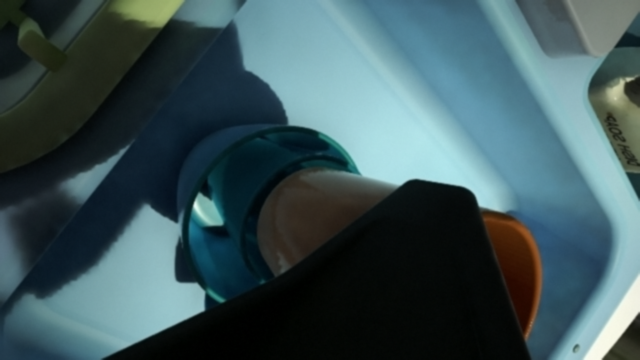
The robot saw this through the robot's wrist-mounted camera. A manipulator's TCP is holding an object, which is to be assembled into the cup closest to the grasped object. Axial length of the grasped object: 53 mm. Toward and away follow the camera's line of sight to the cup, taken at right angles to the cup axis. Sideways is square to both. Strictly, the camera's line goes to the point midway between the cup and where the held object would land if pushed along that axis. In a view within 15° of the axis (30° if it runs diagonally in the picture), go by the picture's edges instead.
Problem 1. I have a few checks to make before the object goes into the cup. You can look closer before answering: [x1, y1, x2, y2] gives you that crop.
[140, 60, 440, 360]
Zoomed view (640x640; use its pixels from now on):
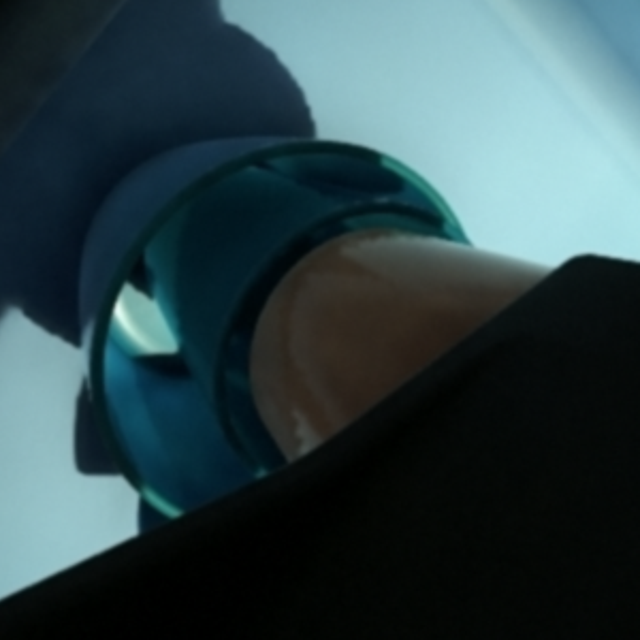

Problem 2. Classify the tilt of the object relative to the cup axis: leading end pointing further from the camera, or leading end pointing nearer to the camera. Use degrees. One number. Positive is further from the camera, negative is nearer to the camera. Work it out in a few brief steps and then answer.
Leading end at [361, 345]
10 mm back along its center line: [403, 375]
If it were straight, that would be at [401, 376]
The difference has a component of 1.0 px further from the camera
At about 6.96 px/mm, that's 1.0 / 6.96 = 0.1 mm
Its back end leans asin(0.1 / 10) = 1° that way, so its leading end points nearer to the camera
Final answer: -1

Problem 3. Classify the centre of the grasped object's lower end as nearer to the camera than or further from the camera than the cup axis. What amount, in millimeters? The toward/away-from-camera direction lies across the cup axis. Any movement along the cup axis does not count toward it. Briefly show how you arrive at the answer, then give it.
Leading end at [361, 345], cup at [367, 358]
Gap along the axis ≈ 3.9 mm
Pushed straight in, it lands at [347, 334]
Its miss has a component of 30.1 px nearer to the camera
Scale that way ≈ 6.47 px/mm
Offset = 30.1 / 6.47 = 4.7 mm
Final answer: nearer, 4.7 mm

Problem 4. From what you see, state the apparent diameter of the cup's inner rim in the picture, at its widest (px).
298 px

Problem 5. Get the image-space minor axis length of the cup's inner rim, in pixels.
241 px

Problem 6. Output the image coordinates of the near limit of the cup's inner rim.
[263, 277]

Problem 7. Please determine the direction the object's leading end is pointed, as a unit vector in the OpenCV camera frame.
[-0.50, -0.26, 0.83]

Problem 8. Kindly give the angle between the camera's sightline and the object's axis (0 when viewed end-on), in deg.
36 degrees

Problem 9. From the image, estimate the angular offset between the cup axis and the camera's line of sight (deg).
36 degrees

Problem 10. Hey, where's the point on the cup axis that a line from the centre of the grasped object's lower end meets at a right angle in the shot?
[381, 369]
